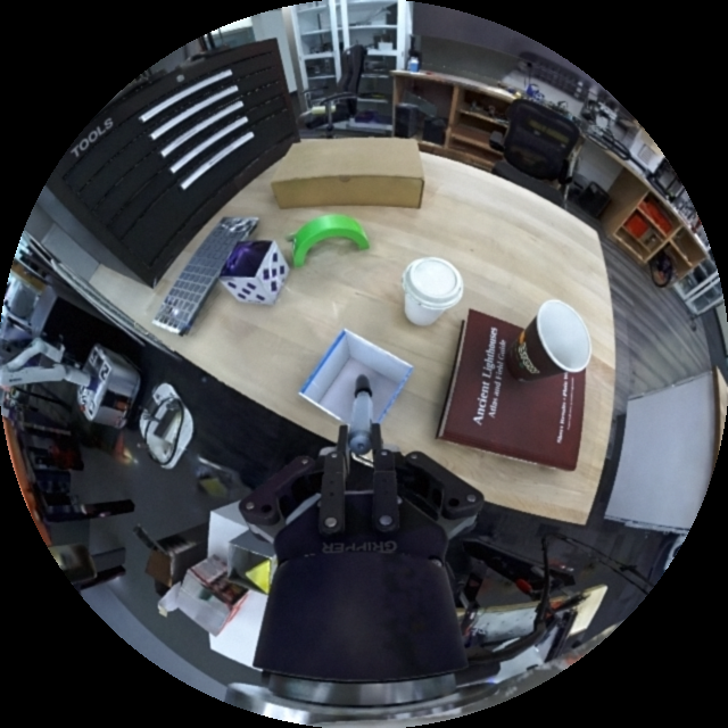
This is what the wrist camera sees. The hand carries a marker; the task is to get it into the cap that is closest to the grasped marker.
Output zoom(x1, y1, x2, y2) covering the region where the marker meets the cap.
zoom(310, 350, 430, 470)
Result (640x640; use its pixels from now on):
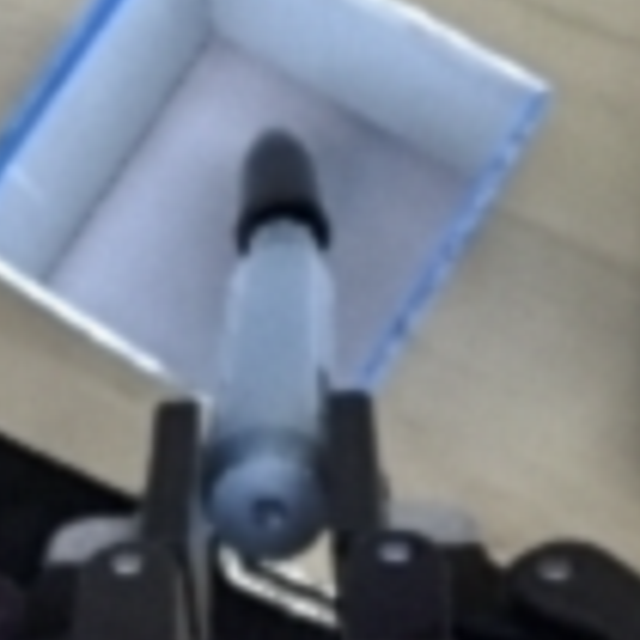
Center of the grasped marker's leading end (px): (283, 253)
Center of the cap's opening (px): (283, 236)
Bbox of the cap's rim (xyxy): [245, 201, 322, 269]
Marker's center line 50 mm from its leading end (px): (277, 338)
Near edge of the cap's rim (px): (281, 201)
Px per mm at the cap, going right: 4.4
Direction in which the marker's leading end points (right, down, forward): [0.02, -0.19, 0.98]
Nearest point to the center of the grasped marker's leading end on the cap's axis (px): (284, 253)
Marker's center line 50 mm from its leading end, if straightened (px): (292, 375)
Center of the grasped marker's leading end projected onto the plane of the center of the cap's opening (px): (282, 236)

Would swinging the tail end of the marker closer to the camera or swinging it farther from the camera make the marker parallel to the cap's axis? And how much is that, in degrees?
Farther, 10 degrees

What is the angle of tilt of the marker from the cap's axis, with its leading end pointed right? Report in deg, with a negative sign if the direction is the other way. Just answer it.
+3

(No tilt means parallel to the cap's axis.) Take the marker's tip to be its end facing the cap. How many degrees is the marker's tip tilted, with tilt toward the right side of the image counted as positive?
3°
